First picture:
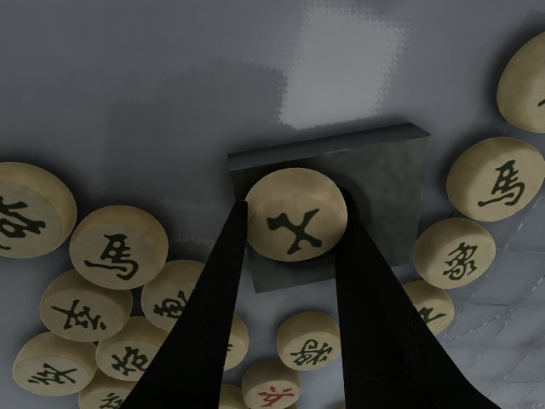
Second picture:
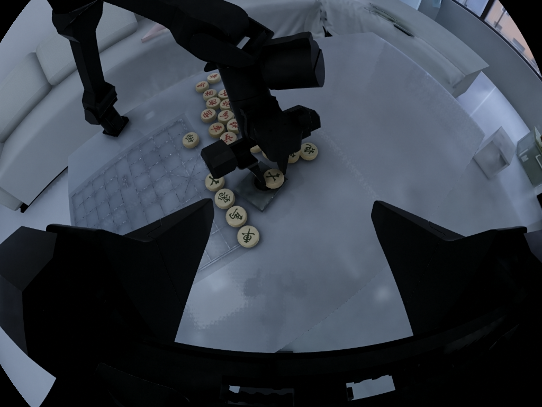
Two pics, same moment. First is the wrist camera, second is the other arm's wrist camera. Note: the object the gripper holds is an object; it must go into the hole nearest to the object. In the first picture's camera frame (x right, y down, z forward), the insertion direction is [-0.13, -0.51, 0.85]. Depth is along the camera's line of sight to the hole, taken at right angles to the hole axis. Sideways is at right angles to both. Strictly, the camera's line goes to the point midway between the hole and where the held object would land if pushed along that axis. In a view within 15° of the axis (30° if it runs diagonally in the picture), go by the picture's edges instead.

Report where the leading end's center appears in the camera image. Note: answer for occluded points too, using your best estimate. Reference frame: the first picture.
(292, 204)

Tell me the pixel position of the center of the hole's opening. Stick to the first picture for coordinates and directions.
(313, 224)

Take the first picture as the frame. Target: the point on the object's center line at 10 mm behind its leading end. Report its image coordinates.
(295, 224)

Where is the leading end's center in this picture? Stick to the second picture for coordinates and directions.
(273, 180)

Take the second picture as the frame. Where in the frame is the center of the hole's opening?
(264, 180)

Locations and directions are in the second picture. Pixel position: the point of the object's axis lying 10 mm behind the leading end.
(273, 177)

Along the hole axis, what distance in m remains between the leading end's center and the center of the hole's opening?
0.0045 m

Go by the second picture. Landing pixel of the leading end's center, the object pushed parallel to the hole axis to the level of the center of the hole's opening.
(273, 181)

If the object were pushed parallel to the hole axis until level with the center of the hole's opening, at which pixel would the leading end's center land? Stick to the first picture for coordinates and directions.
(289, 198)

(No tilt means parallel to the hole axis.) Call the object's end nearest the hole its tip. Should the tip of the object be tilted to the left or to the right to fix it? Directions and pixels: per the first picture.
The tip should be tilted to the left.

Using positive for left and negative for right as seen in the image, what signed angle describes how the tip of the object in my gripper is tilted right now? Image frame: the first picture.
-8°

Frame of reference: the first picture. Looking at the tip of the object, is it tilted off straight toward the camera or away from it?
Toward

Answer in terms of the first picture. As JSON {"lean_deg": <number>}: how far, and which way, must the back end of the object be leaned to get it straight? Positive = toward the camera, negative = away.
{"lean_deg": 10}

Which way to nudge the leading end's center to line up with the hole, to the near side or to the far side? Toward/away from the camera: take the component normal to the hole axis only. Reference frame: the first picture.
Far side

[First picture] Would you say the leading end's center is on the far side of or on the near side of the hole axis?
Near side

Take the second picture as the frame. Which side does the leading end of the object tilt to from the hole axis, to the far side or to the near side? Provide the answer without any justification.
Near side

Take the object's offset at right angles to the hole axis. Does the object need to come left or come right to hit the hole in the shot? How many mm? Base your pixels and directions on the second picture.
Left, 16.2 mm
